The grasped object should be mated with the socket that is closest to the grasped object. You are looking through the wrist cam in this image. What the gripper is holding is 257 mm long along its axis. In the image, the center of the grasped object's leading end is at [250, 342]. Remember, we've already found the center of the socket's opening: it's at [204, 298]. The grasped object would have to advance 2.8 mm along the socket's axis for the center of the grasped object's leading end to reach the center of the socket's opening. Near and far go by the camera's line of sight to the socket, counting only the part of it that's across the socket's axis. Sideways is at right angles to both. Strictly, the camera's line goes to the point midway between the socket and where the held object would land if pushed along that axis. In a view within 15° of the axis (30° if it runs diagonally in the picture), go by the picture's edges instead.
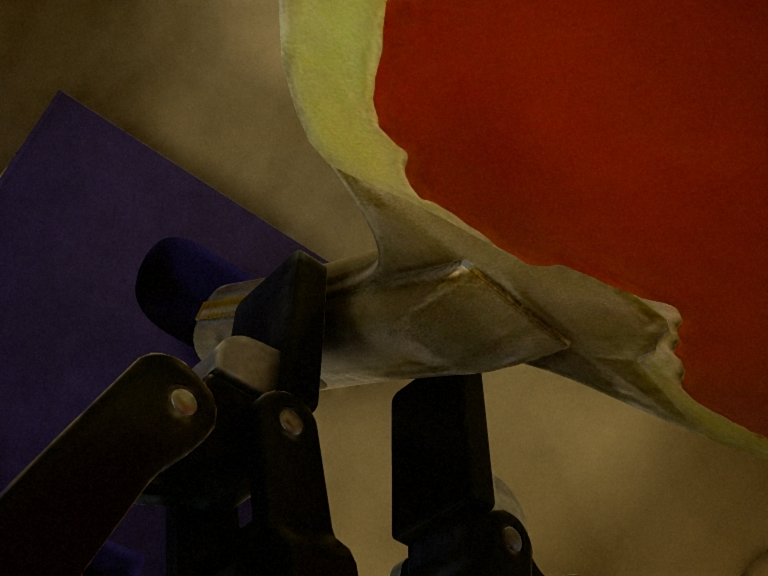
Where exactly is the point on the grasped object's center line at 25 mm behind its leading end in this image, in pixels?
[299, 335]
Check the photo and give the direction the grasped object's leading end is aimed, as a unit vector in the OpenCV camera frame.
[-0.60, 0.13, 0.79]
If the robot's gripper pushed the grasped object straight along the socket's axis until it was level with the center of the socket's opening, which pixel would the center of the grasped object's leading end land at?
[245, 346]
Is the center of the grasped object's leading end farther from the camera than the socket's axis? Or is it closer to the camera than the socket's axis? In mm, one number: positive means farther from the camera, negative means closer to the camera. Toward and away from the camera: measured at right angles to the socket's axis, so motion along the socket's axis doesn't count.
1.0
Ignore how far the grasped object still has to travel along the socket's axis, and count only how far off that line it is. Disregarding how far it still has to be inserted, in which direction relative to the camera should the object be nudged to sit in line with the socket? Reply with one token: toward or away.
toward
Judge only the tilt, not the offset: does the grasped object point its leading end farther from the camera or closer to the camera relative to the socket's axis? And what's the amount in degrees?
10 degrees farther
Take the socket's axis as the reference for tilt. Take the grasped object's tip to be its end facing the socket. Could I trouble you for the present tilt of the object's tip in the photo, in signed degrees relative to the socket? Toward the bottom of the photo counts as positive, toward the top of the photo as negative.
-11°
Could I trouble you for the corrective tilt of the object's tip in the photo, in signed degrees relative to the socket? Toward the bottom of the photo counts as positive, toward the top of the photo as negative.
+11°
